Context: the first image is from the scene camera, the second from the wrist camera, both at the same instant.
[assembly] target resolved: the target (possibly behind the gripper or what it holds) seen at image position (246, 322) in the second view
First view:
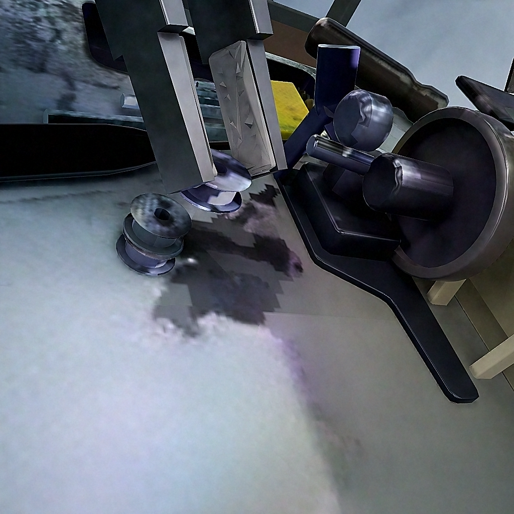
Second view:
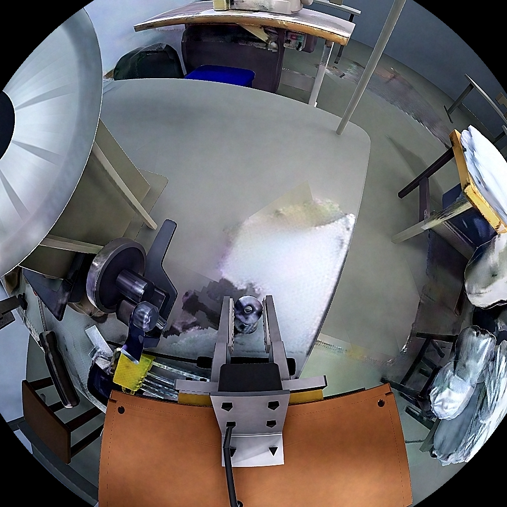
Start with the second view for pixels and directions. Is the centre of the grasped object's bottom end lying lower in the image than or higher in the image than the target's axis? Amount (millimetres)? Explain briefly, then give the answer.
Leading end at [248, 308], target at [246, 322]
Gap along the axis ≈ 23.2 mm
Pushed straight on, it lands at [248, 307]
Its miss has a component of 15.1 px toward the top of the picture
Scale that way ≈ 1.08 px/mm
Offset = 15.1 / 1.08 = 14.0 mm
Answer: 14.0 mm higher
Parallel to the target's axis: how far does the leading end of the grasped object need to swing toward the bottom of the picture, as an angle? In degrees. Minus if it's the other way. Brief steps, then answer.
Leading end at [248, 308]
10 mm back along its center line: [248, 310]
If it were straight, that would be at [248, 308]
The difference has a component of 1.2 px toward the bottom of the picture
At about 1.31 px/mm, that's 1.2 / 1.31 = 0.9 mm
Its back end leans asin(0.9 / 10) = 5° that way, so its leading end points toward the top of the picture
Answer: 5
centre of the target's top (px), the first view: [162, 214]
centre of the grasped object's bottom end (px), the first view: [207, 191]
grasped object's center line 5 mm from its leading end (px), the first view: [213, 178]
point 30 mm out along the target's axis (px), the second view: [246, 326]
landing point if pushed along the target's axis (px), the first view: [181, 244]
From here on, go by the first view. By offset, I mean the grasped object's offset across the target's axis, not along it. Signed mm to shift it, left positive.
9.9 mm
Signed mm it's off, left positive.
-9.9 mm
